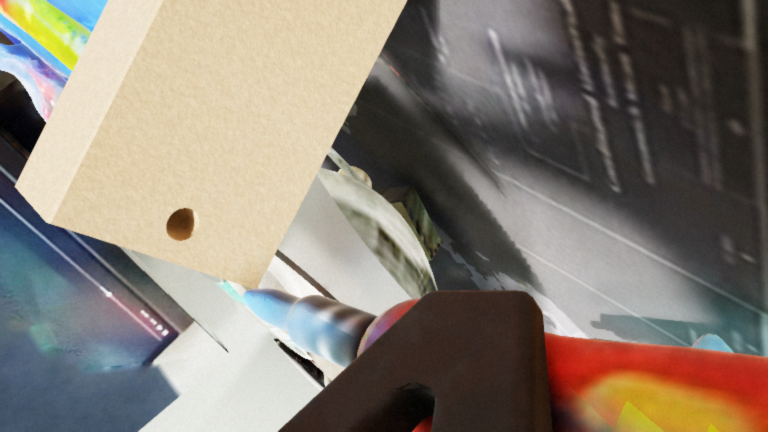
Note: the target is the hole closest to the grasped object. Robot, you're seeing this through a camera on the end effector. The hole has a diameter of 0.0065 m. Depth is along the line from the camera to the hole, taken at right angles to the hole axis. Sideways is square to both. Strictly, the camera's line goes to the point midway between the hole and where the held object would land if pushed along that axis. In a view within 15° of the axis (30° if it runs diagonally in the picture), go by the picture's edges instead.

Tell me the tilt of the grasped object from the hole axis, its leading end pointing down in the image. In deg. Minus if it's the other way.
11.6
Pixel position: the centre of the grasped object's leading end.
(246, 295)
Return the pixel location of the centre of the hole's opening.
(182, 224)
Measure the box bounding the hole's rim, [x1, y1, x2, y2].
[166, 208, 199, 240]
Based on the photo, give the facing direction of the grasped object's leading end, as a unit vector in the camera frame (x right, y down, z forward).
[-0.70, -0.17, 0.70]
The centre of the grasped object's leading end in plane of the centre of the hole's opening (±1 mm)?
no
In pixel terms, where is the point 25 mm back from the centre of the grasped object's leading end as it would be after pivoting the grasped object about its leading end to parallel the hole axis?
(334, 371)
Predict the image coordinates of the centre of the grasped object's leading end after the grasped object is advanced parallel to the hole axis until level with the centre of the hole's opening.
(179, 237)
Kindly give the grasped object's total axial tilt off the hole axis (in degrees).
12.0
